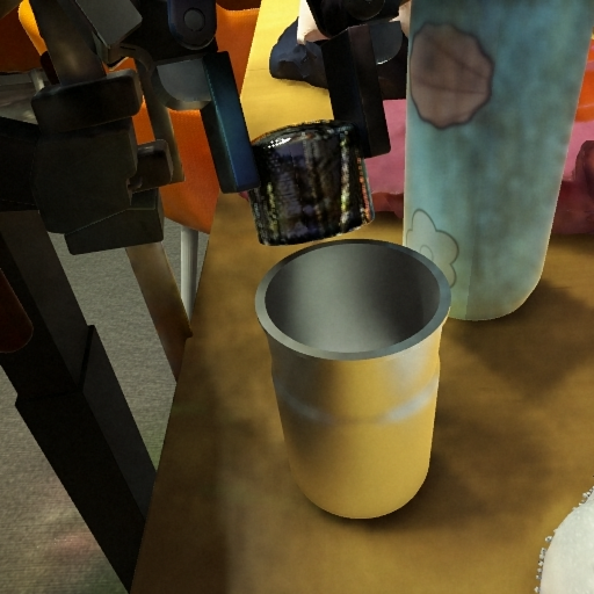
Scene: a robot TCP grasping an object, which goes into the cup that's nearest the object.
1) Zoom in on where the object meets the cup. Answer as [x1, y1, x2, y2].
[140, 90, 510, 460]
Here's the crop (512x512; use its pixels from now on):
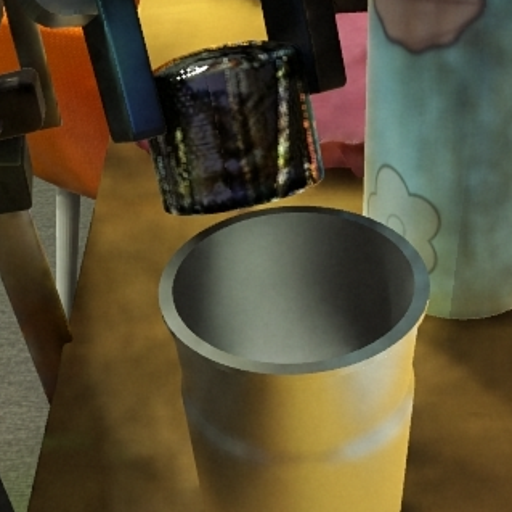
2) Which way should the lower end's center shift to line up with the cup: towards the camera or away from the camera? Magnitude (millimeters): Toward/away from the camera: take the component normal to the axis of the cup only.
towards, 22 mm
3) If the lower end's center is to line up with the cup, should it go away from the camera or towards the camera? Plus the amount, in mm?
towards, 22 mm
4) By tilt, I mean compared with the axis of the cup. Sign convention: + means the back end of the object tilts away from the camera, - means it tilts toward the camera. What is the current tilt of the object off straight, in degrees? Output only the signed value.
+20.7
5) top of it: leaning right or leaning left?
left
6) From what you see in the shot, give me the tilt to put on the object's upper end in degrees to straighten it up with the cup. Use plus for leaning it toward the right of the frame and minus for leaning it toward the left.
8.1°
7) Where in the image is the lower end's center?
x=243, y=193
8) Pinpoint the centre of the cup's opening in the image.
x=291, y=280
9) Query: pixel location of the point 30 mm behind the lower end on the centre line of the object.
x=214, y=60
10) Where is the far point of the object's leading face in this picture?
x=248, y=177
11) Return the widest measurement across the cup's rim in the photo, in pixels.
240 px
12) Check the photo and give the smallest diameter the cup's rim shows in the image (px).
149 px
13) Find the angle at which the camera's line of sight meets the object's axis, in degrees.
79.3 degrees
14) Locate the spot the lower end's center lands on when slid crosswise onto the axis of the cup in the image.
x=289, y=245
